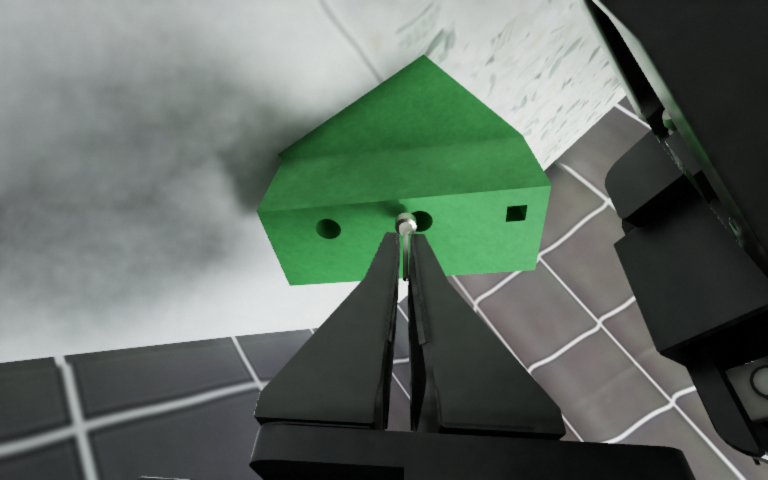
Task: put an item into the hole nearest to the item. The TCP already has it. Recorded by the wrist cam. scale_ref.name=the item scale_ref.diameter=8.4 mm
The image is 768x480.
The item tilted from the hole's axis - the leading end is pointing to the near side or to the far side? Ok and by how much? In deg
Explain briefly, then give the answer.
If it were straight, the item would be seen about 38° from end-on
It's seen about 35° from end-on
Its rear end leans 38 - 35 = 3° to the near side, so its leading end points to the far side
So: 3 degrees to the far side

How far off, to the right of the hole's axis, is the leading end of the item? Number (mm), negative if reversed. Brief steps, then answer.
Leading end at (405, 221), hole at (419, 221)
Gap along the axis ≈ 5.4 mm
Pushed straight in, it lands at (405, 213)
Its miss has a component of 13.4 px left
Scale that way ≈ 2.41 px/mm
Offset = 13.4 / 2.41 = 5.6 mm
So: -5.6

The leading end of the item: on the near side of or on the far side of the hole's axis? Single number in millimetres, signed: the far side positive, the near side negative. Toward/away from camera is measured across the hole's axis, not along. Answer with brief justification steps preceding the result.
Leading end at (405, 221), hole at (419, 221)
Gap along the axis ≈ 5.4 mm
Pushed straight in, it lands at (405, 213)
Its miss has a component of 8.8 px to the near side
Scale that way ≈ 1.92 px/mm
Offset = 8.8 / 1.92 = 4.6 mm
So: -4.6

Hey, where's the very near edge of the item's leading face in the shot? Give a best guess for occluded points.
(405, 212)

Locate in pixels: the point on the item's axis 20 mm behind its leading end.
(405, 253)

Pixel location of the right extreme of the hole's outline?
(432, 221)

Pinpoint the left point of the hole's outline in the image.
(406, 222)

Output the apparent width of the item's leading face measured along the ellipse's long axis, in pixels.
21

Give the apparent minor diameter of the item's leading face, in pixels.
17

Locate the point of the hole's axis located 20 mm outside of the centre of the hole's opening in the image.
(421, 253)

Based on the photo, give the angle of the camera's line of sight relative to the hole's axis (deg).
38

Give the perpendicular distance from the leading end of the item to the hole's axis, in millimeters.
7.2
